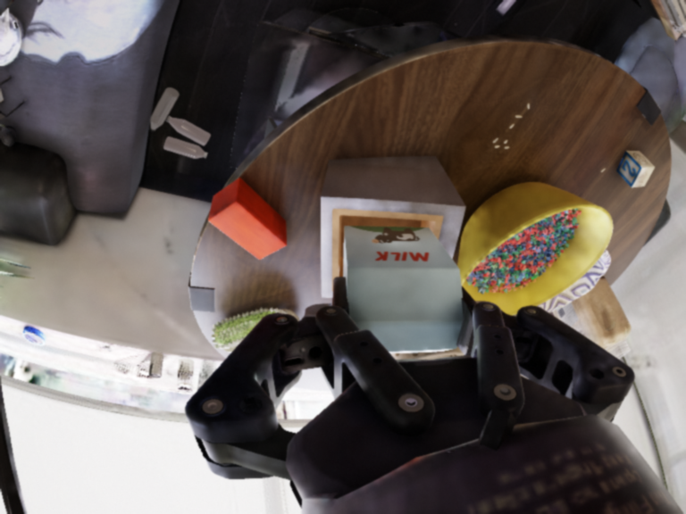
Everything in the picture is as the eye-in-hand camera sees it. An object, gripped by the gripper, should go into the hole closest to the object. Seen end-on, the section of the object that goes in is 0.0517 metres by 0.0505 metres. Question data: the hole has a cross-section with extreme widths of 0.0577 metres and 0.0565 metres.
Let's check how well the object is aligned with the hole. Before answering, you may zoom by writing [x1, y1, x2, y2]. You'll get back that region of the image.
[230, 170, 500, 440]
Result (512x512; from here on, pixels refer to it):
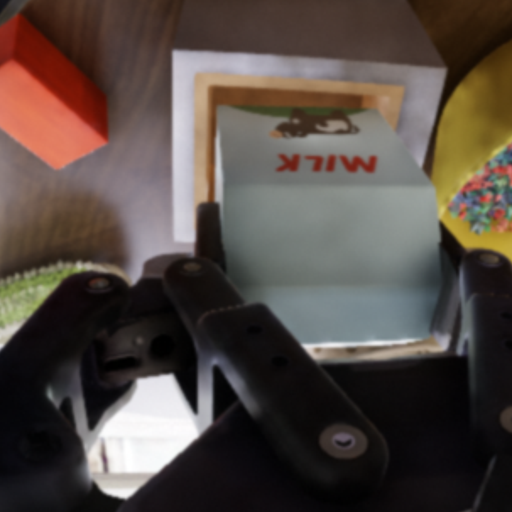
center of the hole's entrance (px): [292, 163]
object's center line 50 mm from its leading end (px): [319, 267]
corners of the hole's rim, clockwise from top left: [208, 84], [391, 96], [360, 229], [204, 222]
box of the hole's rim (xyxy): [204, 84, 391, 229]
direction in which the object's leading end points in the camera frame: [-0.02, -0.43, 0.90]
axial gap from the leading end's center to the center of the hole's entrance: 6.7 mm
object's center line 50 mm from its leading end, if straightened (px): [303, 294]
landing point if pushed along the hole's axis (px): [292, 166]
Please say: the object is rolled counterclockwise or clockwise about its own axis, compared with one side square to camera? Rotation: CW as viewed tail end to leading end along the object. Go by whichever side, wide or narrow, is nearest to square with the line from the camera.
clockwise
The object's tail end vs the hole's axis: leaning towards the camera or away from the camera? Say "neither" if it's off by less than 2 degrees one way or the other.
towards
